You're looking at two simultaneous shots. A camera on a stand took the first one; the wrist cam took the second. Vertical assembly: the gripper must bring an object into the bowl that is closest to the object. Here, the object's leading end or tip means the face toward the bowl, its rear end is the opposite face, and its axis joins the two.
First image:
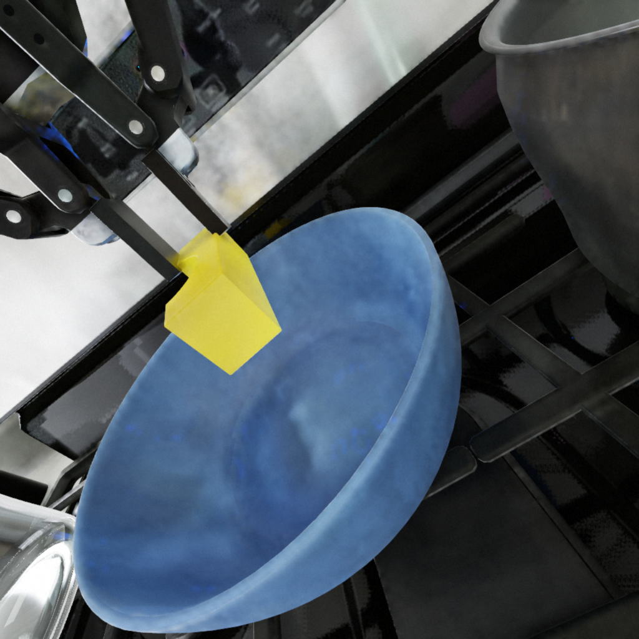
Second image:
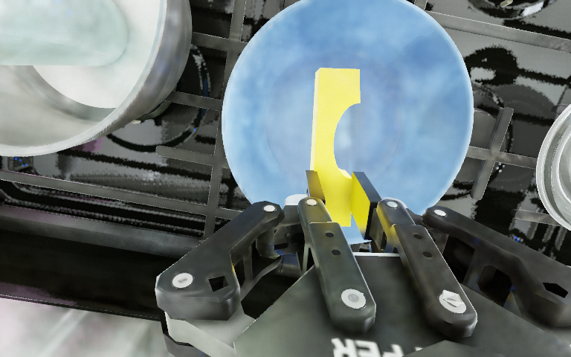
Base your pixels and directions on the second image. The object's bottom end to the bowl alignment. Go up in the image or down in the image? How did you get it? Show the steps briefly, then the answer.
Leading end at (329, 146), bowl at (346, 129)
Gap along the axis ≈ 9.1 mm
Pushed straight in, it lands at (327, 144)
Its miss has a component of 15.5 px down in the image
Scale that way ≈ 1.49 px/mm
Offset = 15.5 / 1.49 = 10.4 mm
=> up

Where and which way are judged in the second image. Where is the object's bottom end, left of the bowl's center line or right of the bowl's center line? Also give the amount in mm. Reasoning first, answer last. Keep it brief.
Leading end at (329, 146), bowl at (346, 129)
Gap along the axis ≈ 9.1 mm
Pushed straight in, it lands at (327, 144)
Its miss has a component of 18.6 px left
Scale that way ≈ 1.48 px/mm
Offset = 18.6 / 1.48 = 12.6 mm
=> left, 12.6 mm
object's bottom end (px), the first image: (239, 300)
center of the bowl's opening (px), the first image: (235, 344)
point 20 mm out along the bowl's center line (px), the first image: (198, 313)
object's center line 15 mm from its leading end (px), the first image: (213, 276)
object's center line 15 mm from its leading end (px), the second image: (333, 149)
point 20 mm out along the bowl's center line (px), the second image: (353, 131)
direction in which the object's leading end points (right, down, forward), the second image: [0.00, -0.24, 0.97]
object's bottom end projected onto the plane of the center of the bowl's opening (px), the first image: (254, 314)

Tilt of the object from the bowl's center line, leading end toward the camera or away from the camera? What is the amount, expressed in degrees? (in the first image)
0°
